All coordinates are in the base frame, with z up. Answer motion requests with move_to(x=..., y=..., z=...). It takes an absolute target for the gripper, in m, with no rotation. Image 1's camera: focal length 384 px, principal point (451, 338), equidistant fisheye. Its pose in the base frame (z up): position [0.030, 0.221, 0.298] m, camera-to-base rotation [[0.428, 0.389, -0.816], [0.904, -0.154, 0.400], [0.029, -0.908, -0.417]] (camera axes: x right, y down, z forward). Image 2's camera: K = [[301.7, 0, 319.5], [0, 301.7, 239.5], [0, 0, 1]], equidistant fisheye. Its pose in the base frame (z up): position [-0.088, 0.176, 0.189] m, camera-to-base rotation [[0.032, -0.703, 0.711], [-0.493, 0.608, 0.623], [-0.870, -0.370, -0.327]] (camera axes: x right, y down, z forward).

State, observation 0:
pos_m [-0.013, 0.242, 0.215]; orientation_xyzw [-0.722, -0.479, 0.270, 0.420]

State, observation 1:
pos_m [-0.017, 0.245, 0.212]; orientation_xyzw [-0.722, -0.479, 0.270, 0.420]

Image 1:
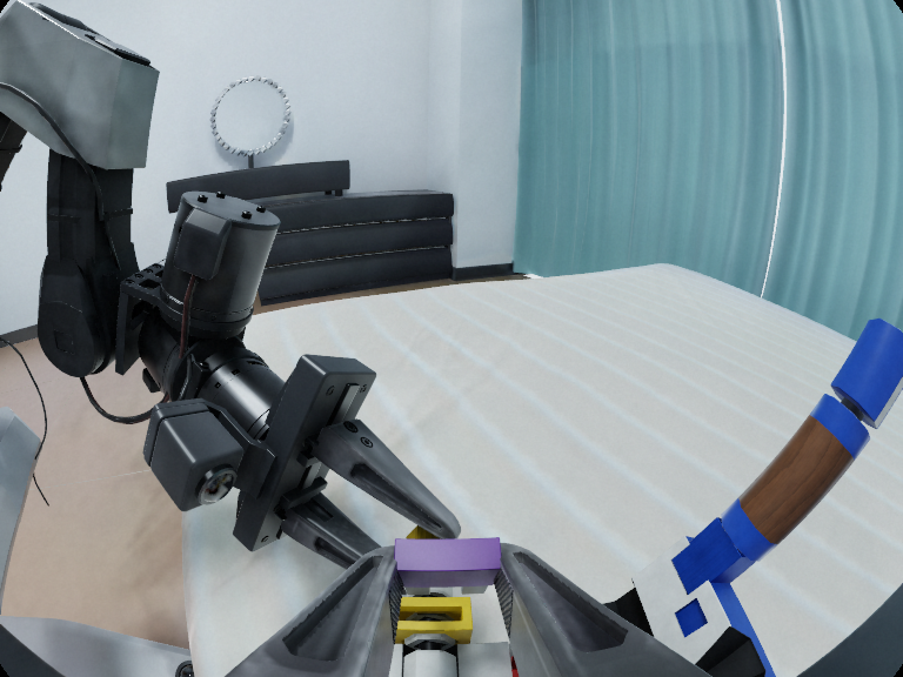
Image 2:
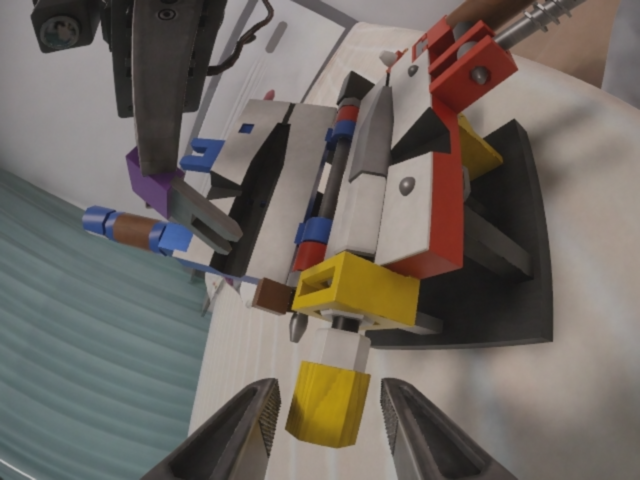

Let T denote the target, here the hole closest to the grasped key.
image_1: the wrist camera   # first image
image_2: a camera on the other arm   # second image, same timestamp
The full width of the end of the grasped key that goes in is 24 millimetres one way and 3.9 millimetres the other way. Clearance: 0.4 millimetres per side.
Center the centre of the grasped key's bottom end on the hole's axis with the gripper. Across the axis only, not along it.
move_to(x=-0.023, y=0.241, z=0.212)
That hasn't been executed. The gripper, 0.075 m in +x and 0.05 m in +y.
move_to(x=0.058, y=0.295, z=0.212)
